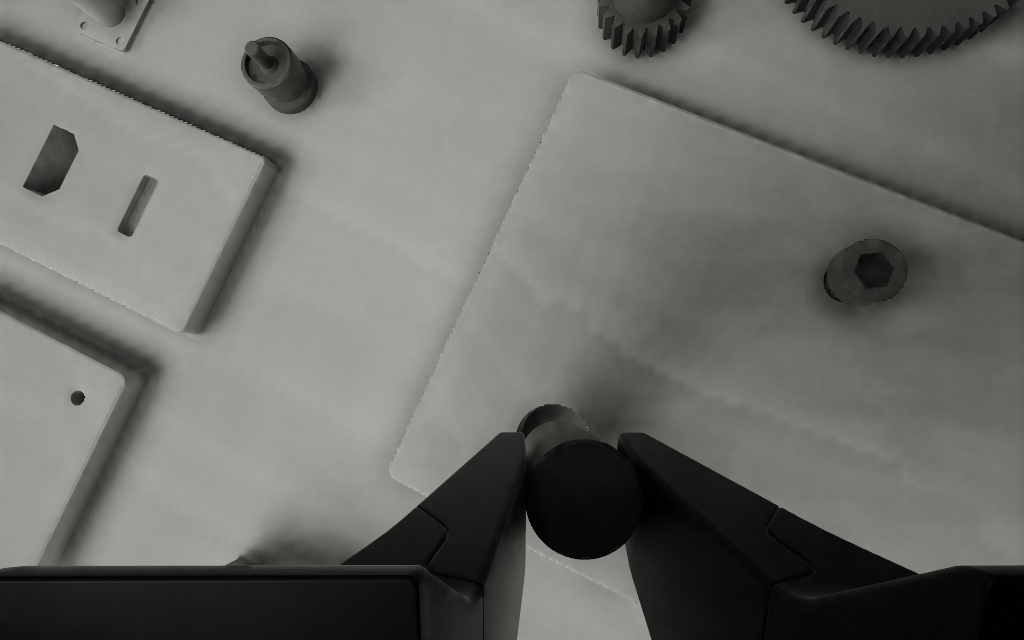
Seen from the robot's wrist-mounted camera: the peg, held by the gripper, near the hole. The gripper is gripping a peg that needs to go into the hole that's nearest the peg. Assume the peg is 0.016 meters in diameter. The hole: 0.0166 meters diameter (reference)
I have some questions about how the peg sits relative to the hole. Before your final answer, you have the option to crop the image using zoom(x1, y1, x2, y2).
zoom(440, 380, 640, 580)
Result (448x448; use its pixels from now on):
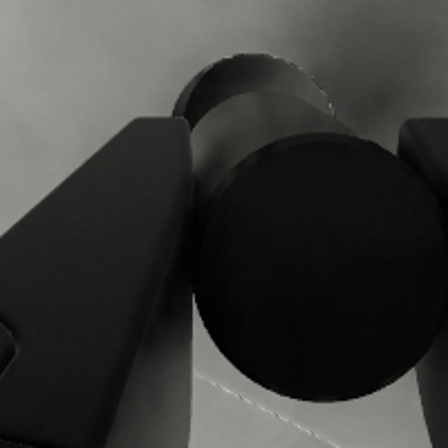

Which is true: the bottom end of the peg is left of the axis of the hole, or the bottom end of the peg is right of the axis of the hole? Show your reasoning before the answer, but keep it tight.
Leading end at (264, 177), hole at (253, 138)
Gap along the axis ≈ 10.2 mm
Pushed straight in, it lands at (268, 166)
Its miss has a component of 15.8 px right
Scale that way ≈ 9.99 px/mm
Offset = 15.8 / 9.99 = 1.6 mm
Final answer: right

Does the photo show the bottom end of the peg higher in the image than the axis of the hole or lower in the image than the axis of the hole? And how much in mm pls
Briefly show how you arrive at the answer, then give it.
Leading end at (264, 177), hole at (253, 138)
Gap along the axis ≈ 10.2 mm
Pushed straight in, it lands at (268, 166)
Its miss has a component of 27.2 px down in the image
Scale that way ≈ 10.13 px/mm
Offset = 27.2 / 10.13 = 2.7 mm
Final answer: lower, 2.7 mm

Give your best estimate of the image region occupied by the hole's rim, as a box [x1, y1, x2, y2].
[170, 54, 336, 223]

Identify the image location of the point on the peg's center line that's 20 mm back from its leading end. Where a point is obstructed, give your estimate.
(282, 204)

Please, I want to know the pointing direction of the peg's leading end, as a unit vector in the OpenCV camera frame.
[0.00, 0.10, 1.00]

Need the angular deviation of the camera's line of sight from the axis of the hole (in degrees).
6°

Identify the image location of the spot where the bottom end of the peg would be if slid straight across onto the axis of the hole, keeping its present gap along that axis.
(247, 147)
